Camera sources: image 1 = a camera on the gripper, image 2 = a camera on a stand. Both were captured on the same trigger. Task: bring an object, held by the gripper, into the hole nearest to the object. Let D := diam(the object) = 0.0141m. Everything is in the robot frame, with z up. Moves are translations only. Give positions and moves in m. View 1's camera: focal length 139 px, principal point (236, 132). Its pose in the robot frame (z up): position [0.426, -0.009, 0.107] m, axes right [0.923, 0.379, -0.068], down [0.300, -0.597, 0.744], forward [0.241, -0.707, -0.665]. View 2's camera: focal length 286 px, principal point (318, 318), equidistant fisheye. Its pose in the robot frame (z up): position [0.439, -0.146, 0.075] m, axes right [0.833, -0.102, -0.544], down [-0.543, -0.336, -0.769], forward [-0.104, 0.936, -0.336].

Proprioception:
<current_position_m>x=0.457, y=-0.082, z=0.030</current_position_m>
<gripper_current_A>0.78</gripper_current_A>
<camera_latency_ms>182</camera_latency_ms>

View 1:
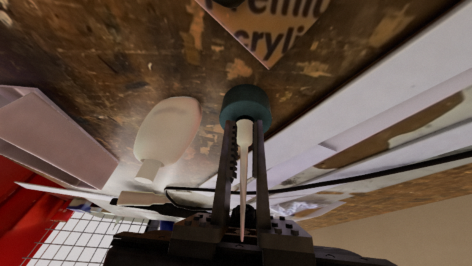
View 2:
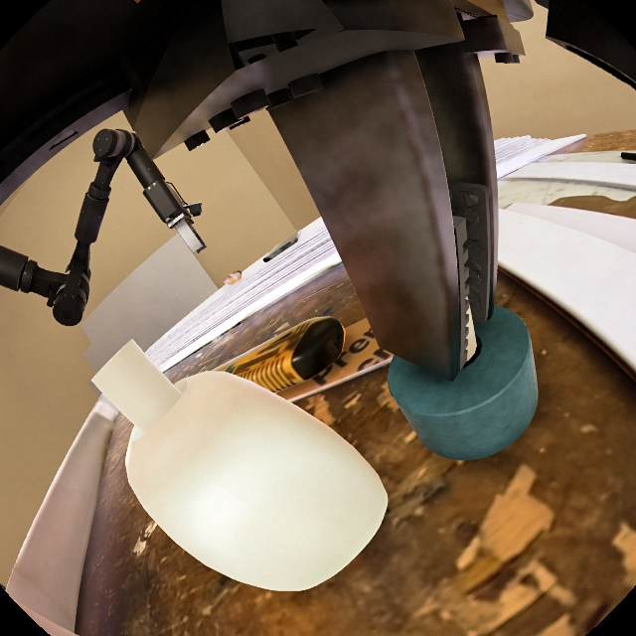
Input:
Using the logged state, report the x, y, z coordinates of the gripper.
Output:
x=0.457, y=-0.082, z=0.030
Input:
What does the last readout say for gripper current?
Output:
0.78 A
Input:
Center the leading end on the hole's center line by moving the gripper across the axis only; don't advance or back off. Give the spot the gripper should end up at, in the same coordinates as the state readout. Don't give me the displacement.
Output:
x=0.457, y=-0.082, z=0.030
